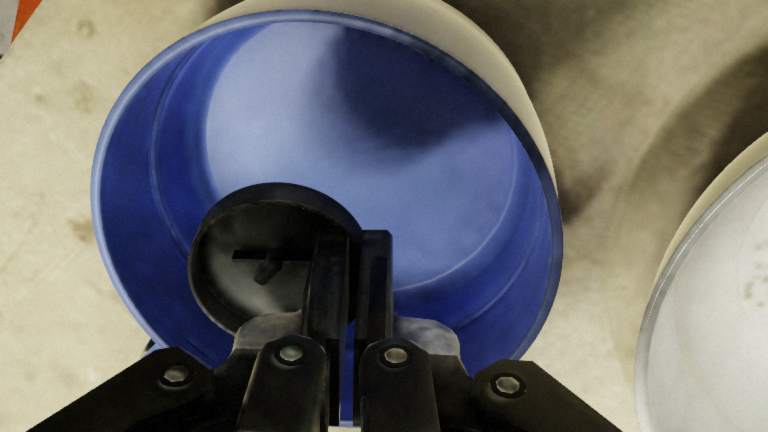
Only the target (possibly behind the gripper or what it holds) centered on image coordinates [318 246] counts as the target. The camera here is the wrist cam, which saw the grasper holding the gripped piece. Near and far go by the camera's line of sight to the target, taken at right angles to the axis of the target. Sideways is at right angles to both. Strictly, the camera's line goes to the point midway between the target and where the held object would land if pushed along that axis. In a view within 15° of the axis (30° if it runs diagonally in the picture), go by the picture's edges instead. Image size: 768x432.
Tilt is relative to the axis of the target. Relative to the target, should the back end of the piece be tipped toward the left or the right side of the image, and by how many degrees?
Toward the left side, 8 degrees
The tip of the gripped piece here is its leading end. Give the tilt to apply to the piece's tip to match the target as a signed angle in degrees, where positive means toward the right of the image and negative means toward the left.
+8°
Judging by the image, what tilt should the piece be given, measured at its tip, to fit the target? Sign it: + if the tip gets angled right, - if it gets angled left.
8°
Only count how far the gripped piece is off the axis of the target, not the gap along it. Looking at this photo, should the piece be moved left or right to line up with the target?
It should be moved right.
